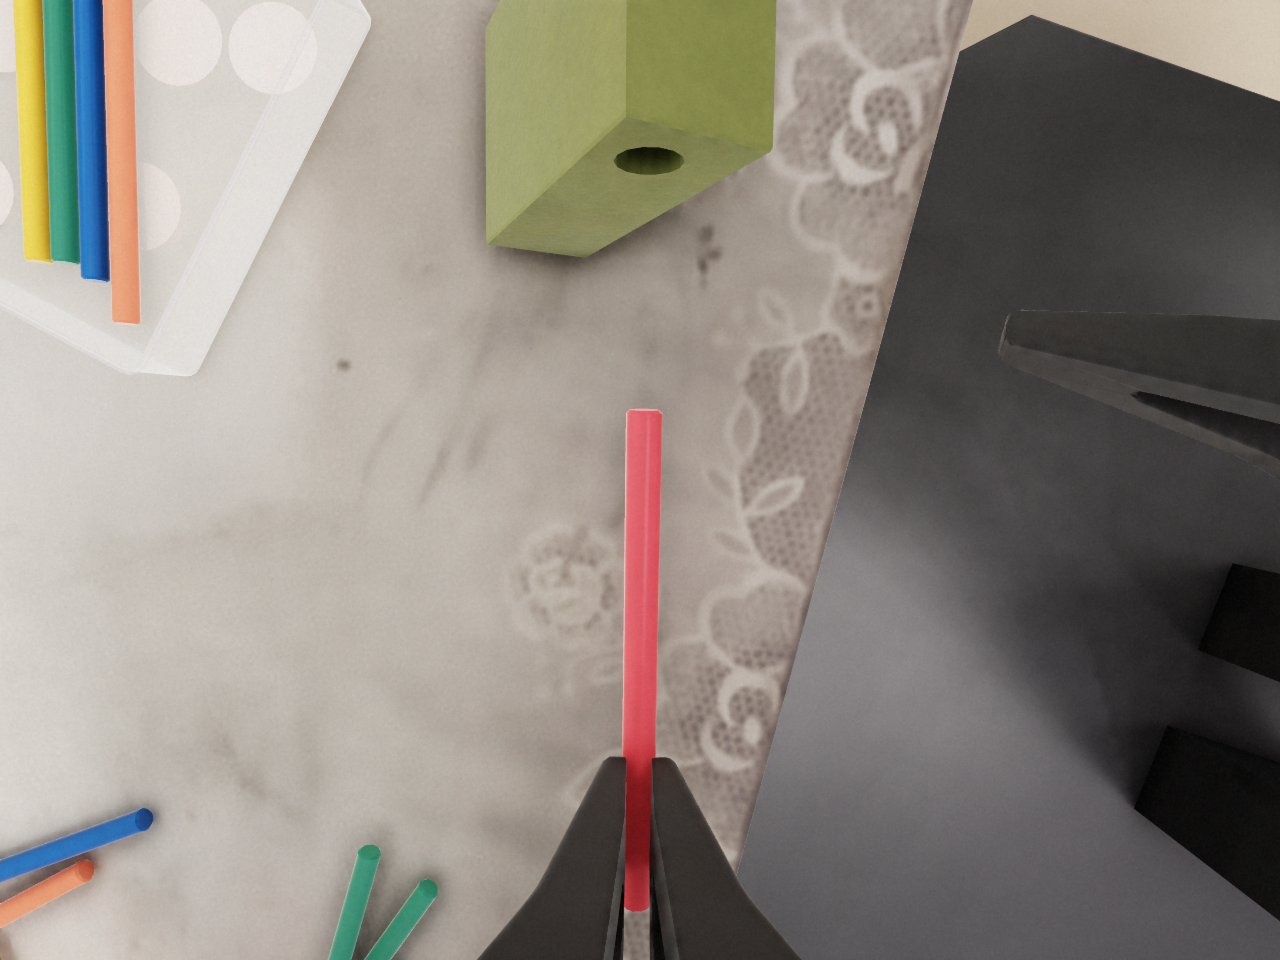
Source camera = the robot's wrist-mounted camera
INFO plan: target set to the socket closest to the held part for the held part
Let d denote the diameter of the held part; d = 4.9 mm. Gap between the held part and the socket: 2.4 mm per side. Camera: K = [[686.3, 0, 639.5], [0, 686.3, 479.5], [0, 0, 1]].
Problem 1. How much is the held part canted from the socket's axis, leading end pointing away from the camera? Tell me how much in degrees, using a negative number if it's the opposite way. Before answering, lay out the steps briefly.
If it were straight, the held part would be seen about 88° from end-on
It's seen about 94° from end-on
Its rear end leans 94 - 88 = 6° further from the camera, so its leading end points nearer to the camera
Answer: -6
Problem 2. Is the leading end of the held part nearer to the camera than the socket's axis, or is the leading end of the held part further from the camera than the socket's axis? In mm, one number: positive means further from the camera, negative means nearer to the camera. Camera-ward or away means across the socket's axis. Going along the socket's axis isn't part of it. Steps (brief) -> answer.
Leading end at (644, 409), socket at (649, 161)
Gap along the axis ≈ 33.6 mm
Pushed straight in, it lands at (647, 151)
Its miss has a component of 10.1 px nearer to the camera
Scale that way ≈ 3.01 px/mm
Offset = 10.1 / 3.01 = 3.4 mm
Answer: -3.4
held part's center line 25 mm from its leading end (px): (641, 588)
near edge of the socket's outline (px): (649, 146)
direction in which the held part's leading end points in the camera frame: [0.01, -0.99, -0.17]
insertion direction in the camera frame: [0.01, -1.00, -0.07]
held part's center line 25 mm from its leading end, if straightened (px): (642, 593)
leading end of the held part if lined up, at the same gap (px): (646, 410)
